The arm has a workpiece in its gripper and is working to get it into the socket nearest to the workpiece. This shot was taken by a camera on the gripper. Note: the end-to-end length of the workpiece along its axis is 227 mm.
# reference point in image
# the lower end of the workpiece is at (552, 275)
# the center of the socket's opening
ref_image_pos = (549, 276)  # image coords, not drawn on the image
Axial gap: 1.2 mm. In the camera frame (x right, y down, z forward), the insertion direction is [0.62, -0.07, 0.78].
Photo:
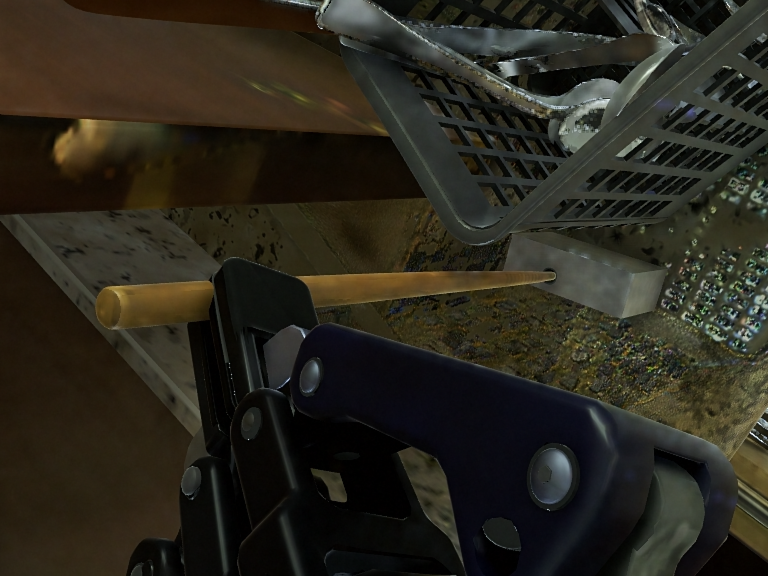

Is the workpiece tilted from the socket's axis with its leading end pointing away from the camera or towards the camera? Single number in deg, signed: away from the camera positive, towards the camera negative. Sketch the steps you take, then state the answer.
Leading end at (552, 275)
50 mm back along its center line: (504, 279)
If it were straight, that would be at (491, 283)
The difference has a component of 12.5 px towards the camera
At about 2.35 px/mm, that's 12.5 / 2.35 = 5.3 mm
Its tail end leans asin(5.3 / 50) = 6° that way, so its leading end points away from the camera
=> 6
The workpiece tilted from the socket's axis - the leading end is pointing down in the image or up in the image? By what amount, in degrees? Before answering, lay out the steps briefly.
Leading end at (552, 275)
50 mm back along its center line: (504, 279)
If it were straight, that would be at (491, 283)
The difference has a component of 2.2 px up in the image
At about 2.69 px/mm, that's 2.2 / 2.69 = 0.8 mm
Its tail end leans asin(0.8 / 50) = 1° that way, so its leading end points down in the image
=> 1° down
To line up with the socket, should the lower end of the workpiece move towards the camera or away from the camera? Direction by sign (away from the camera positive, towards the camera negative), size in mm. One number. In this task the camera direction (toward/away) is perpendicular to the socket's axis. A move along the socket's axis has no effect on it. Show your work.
Leading end at (552, 275), socket at (549, 276)
Gap along the axis ≈ 1.2 mm
Pushed straight in, it lands at (553, 275)
Its miss has a component of 4.5 px towards the camera
Scale that way ≈ 2.15 px/mm
Offset = 4.5 / 2.15 = 2.1 mm
=> 2.1
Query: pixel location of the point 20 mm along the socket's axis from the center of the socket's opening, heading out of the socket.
(526, 278)
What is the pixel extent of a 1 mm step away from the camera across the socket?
2.1
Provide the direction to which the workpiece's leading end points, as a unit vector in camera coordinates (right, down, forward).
[0.53, -0.04, 0.84]
